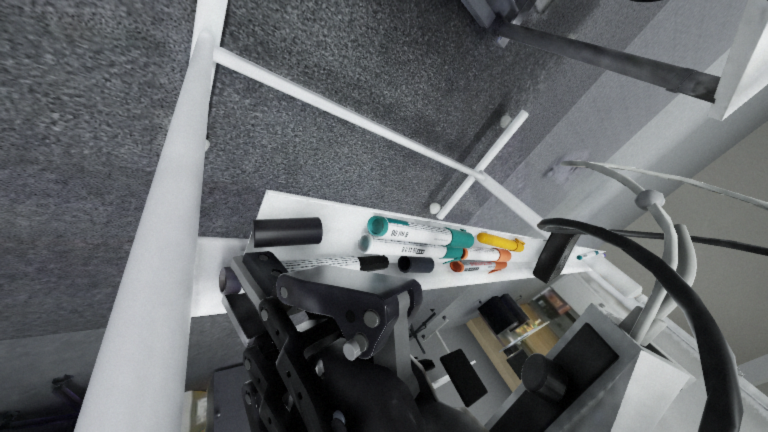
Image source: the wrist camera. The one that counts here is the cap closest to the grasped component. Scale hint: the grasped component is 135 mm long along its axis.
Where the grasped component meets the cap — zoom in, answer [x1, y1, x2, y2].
[330, 210, 430, 310]
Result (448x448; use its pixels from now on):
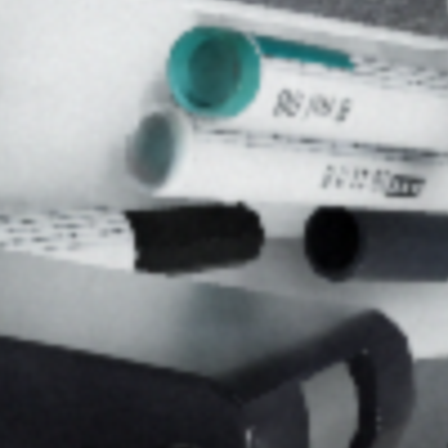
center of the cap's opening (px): (335, 238)
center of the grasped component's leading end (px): (241, 233)
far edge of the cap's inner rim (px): (311, 236)
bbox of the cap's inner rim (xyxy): [311, 205, 361, 271]
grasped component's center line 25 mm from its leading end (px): (156, 243)
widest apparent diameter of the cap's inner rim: 67 px
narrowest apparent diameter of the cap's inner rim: 50 px
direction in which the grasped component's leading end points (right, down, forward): [0.68, 0.07, 0.73]
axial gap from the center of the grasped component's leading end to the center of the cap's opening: 25.5 mm
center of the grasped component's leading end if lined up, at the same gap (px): (257, 232)
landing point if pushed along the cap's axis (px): (319, 239)

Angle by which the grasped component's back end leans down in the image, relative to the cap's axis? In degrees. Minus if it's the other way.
6.9

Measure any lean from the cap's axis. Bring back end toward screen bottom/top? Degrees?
Toward screen top, 6.9°

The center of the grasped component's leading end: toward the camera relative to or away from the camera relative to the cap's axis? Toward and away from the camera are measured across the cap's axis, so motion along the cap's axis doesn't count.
away

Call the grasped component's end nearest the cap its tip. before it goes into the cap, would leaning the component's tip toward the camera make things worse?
no
